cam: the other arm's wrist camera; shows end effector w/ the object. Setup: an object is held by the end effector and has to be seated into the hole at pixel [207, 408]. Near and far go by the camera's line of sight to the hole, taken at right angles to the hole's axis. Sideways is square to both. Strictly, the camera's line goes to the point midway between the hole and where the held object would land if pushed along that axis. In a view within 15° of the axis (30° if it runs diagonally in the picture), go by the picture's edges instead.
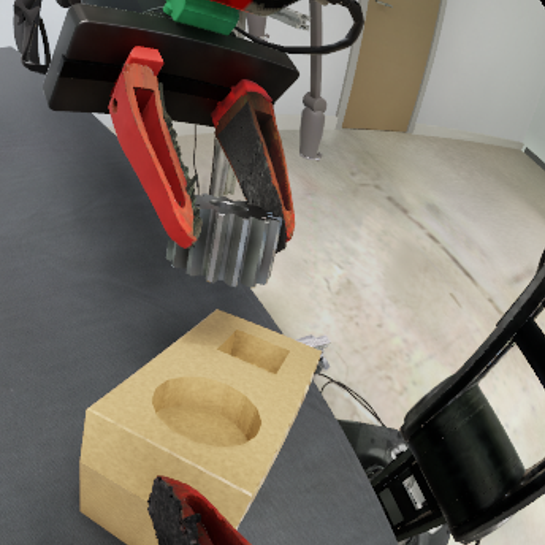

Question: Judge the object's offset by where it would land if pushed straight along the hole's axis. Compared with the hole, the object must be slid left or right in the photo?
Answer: Right
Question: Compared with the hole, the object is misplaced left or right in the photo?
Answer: Left
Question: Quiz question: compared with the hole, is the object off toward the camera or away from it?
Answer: Away from it
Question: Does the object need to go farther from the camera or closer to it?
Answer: Closer to the camera, by 31.6 mm.
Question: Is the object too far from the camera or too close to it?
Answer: Too far from the camera, by 31.6 mm.
